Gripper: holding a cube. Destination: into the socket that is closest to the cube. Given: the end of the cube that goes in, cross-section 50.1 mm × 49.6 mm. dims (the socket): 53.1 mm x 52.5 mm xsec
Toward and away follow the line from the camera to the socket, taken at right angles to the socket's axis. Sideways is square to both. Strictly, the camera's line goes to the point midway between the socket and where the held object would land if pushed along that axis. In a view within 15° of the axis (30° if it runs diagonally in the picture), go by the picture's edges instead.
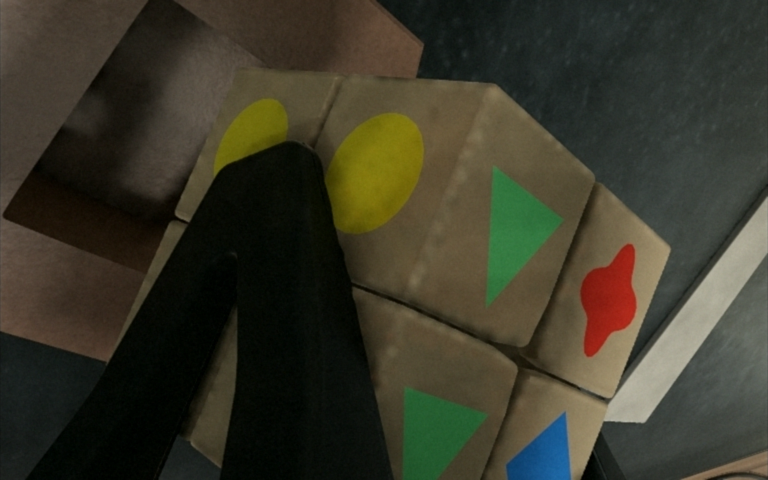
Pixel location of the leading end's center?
[290, 265]
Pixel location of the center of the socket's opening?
[190, 166]
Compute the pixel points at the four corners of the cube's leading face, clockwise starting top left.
[238, 60], [432, 188], [330, 427], [96, 369]
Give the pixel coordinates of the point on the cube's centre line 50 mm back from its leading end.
[528, 365]
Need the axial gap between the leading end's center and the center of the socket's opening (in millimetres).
43.4 mm
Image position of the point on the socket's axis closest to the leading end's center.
[264, 283]
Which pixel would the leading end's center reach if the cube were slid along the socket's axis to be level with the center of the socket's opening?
[211, 153]
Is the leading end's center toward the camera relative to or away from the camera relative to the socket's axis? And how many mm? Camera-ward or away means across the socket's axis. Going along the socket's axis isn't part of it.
toward, 0.1 mm
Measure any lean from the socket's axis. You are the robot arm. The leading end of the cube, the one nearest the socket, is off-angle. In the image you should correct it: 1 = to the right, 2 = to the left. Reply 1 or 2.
1
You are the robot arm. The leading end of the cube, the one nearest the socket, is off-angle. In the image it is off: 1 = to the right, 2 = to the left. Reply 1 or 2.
2
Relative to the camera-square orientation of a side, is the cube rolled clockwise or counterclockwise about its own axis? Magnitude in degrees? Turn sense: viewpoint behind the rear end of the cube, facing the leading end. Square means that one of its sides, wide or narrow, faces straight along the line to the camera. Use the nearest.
clockwise, 0.8 degrees
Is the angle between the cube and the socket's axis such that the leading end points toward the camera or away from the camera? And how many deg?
away, 7.9 degrees
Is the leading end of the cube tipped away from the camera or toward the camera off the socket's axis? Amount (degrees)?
away, 7.9 degrees
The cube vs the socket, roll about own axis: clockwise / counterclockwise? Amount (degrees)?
counterclockwise, 1.1 degrees
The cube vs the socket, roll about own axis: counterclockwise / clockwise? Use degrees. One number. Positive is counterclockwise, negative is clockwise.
1.1
